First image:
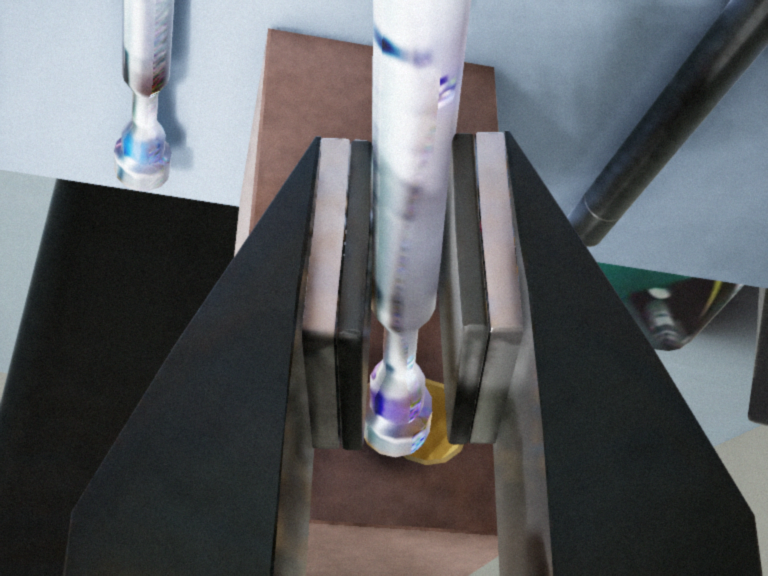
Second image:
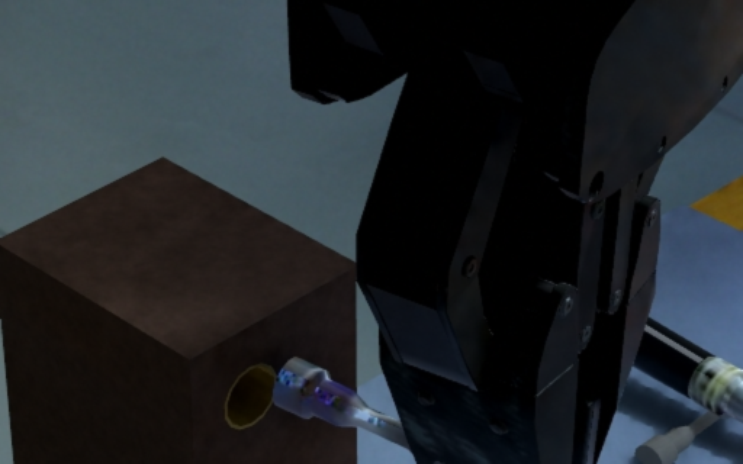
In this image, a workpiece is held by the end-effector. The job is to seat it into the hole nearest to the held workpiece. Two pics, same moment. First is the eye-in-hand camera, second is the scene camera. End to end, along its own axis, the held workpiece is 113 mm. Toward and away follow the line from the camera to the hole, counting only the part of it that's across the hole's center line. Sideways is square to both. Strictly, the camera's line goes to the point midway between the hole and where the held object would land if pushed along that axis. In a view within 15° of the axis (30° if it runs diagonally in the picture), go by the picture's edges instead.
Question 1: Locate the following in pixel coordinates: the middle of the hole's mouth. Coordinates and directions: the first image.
(425, 420)

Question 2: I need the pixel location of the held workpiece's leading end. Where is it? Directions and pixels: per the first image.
(395, 424)

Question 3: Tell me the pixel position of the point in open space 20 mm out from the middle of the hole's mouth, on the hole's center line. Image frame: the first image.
(463, 370)

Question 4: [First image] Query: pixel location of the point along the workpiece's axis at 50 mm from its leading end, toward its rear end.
(405, 220)

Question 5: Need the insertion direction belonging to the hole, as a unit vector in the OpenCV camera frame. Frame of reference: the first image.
[-0.23, 0.47, 0.85]

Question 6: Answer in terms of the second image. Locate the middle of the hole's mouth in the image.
(251, 396)

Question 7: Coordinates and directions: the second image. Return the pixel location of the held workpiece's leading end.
(287, 381)

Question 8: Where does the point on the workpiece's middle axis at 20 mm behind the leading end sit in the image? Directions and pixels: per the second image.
(373, 420)

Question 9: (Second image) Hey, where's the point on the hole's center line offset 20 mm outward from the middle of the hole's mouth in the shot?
(322, 439)

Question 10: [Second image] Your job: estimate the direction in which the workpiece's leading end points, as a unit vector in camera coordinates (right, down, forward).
[-0.84, -0.35, 0.40]

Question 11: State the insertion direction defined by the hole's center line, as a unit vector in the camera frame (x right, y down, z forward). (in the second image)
[-0.71, -0.38, 0.59]

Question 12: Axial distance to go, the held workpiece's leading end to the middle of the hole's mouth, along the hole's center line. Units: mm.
4.2 mm

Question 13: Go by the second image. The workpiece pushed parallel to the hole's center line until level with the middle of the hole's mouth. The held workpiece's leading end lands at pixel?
(272, 372)

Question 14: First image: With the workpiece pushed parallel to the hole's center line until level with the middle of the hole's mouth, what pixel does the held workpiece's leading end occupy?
(388, 433)

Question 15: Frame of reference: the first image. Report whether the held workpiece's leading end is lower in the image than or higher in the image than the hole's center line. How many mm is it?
Lower, 2.7 mm

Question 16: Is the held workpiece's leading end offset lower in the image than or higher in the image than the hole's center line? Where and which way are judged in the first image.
Lower

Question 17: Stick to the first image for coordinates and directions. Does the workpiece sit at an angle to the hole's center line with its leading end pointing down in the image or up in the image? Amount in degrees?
Down, 5°

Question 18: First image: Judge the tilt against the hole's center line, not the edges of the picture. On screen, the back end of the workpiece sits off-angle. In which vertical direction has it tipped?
Up

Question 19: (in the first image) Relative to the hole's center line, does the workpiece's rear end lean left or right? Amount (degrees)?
Left, 12°

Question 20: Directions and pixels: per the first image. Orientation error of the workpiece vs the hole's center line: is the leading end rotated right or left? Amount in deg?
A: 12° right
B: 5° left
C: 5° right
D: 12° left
A

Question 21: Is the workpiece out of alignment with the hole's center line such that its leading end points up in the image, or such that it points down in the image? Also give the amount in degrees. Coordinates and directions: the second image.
Down, 6°

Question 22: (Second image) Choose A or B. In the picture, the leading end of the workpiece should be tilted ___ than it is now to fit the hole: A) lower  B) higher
B
